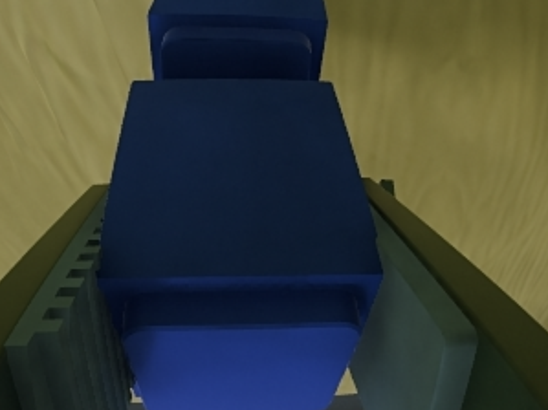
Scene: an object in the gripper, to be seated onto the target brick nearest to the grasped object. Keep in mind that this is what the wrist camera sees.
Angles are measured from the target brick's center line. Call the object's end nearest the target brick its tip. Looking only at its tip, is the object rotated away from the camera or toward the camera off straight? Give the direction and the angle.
Away from the camera, 2°
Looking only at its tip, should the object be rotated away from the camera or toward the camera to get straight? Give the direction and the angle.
Toward the camera, 2°
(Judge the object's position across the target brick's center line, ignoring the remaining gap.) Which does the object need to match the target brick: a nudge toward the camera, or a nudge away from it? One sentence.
It needs a nudge toward the camera.
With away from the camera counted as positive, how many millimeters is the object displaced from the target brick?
4.0 mm
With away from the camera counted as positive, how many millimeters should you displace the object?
-4.0 mm
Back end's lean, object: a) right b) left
a
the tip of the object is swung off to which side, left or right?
left
